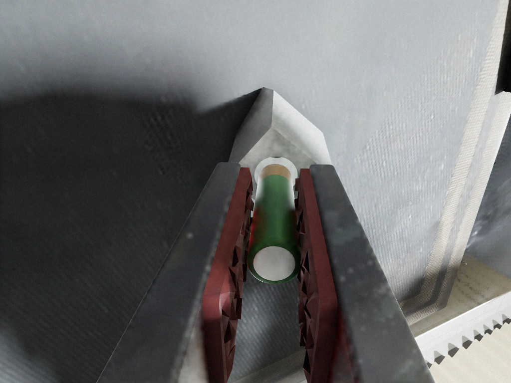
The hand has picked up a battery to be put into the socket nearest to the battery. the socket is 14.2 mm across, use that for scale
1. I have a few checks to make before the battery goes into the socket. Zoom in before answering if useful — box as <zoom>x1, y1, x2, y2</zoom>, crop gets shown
<zoom>180, 110, 340, 270</zoom>
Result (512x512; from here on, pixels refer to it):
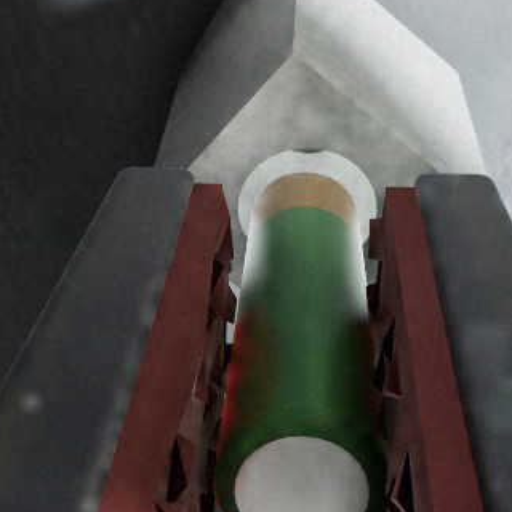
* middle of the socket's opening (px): (307, 210)
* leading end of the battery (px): (304, 215)
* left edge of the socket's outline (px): (237, 208)
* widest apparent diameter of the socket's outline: 138 px
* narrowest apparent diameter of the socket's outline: 119 px
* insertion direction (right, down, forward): [0.07, -0.55, 0.83]
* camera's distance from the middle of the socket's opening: 10.3 cm
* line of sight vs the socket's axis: 30.4°
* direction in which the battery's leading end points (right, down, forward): [0.06, -0.40, 0.91]
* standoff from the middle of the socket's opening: 5 mm
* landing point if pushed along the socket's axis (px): (305, 192)

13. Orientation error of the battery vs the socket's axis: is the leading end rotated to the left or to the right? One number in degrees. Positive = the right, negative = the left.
-0.3

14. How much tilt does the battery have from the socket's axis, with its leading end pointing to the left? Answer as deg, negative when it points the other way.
0.3

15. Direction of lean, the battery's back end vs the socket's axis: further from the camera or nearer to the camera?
nearer

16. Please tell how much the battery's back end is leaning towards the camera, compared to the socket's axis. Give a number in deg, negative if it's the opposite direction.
9.7

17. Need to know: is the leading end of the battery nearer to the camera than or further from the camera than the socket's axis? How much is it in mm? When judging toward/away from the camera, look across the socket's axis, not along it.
nearer, 2 mm
